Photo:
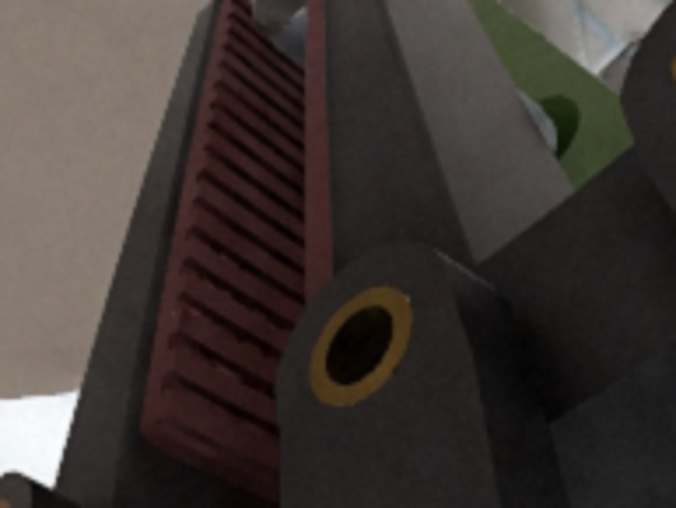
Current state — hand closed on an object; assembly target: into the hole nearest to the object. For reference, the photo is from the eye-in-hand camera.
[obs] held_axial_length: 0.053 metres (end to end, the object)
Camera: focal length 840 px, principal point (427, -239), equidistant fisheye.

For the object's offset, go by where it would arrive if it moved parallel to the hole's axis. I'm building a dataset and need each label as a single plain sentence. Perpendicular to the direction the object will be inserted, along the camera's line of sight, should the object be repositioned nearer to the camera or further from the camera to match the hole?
It should be repositioned further from the camera.
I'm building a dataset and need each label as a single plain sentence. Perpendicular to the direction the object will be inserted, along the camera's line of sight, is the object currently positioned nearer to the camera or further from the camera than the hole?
It is positioned nearer to the camera.
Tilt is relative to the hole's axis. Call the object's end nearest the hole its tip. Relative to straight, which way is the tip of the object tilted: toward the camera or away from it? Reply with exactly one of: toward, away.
away
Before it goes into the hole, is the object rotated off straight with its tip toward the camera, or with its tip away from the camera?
It's rotated with its tip away from the camera.
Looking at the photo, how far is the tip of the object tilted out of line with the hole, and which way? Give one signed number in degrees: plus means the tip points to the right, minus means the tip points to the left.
8°
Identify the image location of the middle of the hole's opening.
(525, 143)
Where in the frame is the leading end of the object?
(522, 152)
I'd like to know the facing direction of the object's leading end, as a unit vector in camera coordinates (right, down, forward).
[0.62, 0.66, 0.42]
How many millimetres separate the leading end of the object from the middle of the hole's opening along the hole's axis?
2.2 mm
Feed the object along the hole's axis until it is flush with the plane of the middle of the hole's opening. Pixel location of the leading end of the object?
(529, 160)
